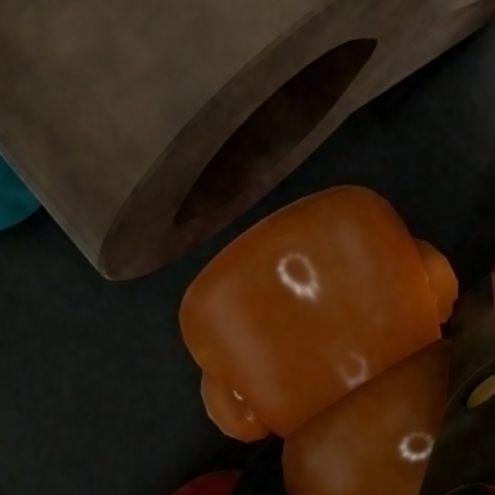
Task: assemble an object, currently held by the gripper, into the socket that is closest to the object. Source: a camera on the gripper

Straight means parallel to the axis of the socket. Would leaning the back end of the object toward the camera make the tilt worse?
Yes
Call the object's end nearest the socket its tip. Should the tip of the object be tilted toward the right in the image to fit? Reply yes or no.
no
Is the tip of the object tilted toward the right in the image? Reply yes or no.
yes
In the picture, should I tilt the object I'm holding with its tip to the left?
Yes
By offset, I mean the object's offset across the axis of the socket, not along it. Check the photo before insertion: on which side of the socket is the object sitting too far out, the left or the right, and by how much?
The left, 12.6 mm
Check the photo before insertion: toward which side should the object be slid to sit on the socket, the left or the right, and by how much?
The right, 12.6 mm
